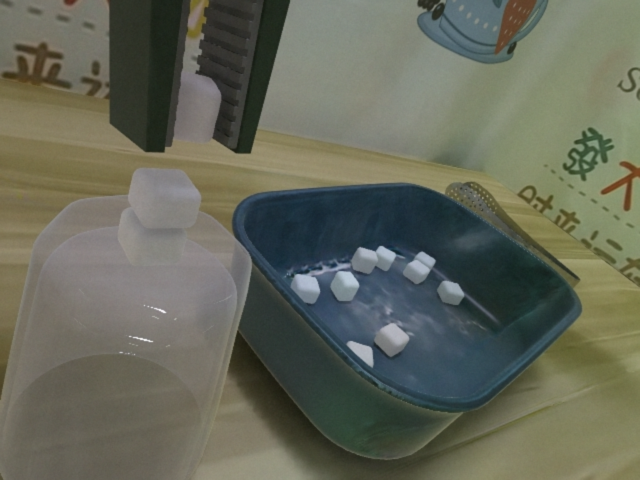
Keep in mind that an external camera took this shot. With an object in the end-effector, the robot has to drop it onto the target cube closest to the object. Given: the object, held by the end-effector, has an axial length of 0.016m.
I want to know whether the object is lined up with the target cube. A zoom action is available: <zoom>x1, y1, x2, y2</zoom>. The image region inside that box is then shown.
<zoom>70, 50, 250, 230</zoom>
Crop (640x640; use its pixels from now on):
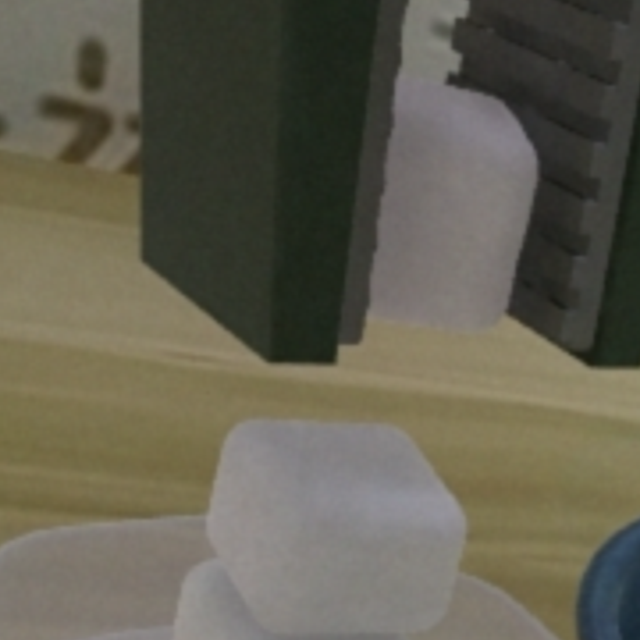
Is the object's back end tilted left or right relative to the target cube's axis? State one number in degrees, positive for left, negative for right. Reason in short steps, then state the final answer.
Lower end at (386, 299)
10 mm back along its center line: (411, 177)
If it were straight, that would be at (416, 179)
The difference has a component of 4.9 px left
At about 14.05 px/mm, that's 4.9 / 14.05 = 0.3 mm
Its back end leans asin(0.3 / 10) = 2° that way, so its lower end points right
=> 2
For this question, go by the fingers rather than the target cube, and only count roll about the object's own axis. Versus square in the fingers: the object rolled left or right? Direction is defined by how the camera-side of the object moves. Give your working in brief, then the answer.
Across its lower end, its midline runs from (282, 283) to (483, 314)
Square in the fingers, that would run from (290, 295) to (474, 303)
So it's rolled about 15° left
=> Left
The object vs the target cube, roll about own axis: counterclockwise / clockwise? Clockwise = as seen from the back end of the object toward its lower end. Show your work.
Across its lower end, its midline runs from (282, 283) to (483, 314)
Matched to the target cube, that would run from (287, 291) to (478, 307)
So it's rolled about 10° clockwise
=> Clockwise
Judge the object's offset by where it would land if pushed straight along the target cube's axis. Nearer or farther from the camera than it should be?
farther
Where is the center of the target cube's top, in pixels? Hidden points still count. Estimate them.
(353, 458)
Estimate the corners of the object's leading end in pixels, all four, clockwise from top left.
(270, 251), (465, 283), (502, 348), (296, 318)
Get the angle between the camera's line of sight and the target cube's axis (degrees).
63 degrees
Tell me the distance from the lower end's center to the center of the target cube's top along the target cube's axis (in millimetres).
13.2 mm
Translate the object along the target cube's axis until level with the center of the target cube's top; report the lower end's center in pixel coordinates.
(350, 445)
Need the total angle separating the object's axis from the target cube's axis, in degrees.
2 degrees
